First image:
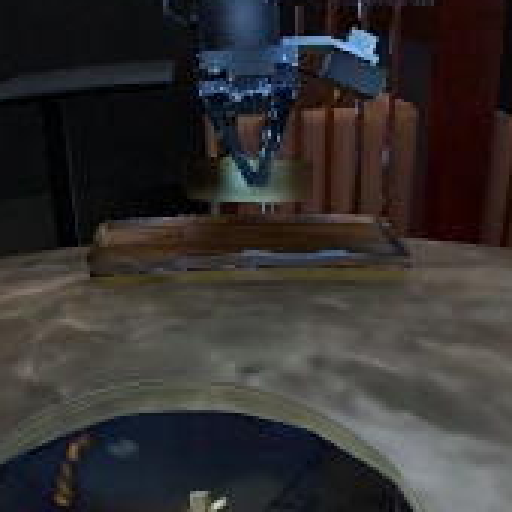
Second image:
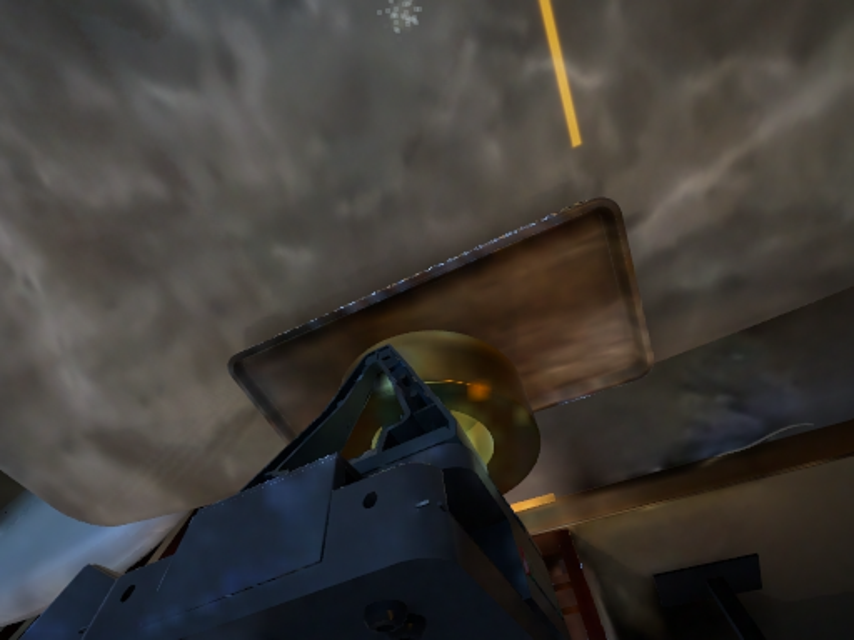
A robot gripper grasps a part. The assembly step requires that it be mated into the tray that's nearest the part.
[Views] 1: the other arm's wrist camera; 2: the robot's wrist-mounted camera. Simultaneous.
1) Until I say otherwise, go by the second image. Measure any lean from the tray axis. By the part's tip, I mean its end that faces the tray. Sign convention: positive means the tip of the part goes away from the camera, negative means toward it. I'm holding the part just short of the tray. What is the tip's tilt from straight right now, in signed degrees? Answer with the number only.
-10
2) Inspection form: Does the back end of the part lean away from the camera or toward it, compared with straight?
The back end leans 10° away from the camera.
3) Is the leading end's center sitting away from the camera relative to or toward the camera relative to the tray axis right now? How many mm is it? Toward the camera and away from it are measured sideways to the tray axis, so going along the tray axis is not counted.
5 mm away
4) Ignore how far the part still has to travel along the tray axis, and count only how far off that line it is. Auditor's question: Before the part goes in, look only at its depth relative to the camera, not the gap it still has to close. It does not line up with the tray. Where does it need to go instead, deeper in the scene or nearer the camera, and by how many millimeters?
Nearer the camera, 5 mm
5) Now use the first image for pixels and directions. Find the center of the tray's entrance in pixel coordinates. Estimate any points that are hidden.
(246, 231)
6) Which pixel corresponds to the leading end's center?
(248, 197)
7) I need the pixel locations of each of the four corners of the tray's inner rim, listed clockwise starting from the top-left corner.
(104, 222), (377, 216), (408, 254), (90, 260)
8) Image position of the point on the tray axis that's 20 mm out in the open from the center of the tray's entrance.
(246, 208)
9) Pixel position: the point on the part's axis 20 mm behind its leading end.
(249, 173)
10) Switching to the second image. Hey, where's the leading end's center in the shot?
(431, 403)
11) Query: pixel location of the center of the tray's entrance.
(434, 368)
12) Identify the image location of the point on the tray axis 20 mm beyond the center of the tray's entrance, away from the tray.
(433, 387)
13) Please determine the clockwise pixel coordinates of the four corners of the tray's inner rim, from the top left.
(227, 365), (611, 200), (650, 371), (317, 478)
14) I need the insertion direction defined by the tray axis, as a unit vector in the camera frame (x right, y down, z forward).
[0.04, -0.41, 0.91]
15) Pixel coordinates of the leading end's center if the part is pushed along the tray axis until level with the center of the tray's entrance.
(432, 374)
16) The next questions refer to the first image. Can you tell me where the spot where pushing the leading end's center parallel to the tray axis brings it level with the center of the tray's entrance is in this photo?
(249, 230)
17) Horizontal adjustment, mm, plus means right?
-2 mm
